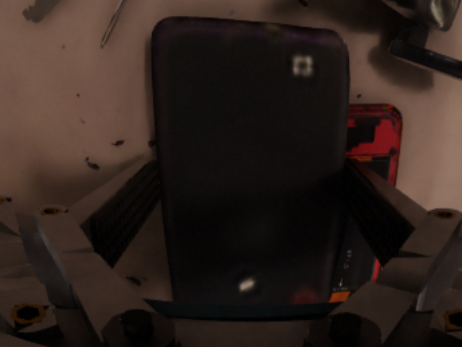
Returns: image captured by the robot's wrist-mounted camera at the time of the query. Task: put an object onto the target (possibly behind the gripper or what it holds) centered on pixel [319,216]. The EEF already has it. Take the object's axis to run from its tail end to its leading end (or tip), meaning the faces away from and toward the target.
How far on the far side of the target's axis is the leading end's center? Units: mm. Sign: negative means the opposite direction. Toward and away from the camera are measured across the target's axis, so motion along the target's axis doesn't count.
-17.5

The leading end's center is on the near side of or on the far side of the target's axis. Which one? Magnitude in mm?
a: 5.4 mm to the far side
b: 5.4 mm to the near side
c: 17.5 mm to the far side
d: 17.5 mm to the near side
d

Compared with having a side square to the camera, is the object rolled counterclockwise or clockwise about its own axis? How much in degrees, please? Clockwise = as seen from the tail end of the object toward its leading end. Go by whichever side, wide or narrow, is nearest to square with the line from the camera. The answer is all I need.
counterclockwise, 1 degree
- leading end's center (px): (249, 207)
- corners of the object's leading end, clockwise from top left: (151, 16), (352, 20), (324, 329), (174, 326)
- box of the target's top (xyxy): [243, 110, 401, 297]
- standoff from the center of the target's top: 10.5 mm
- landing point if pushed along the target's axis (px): (249, 196)
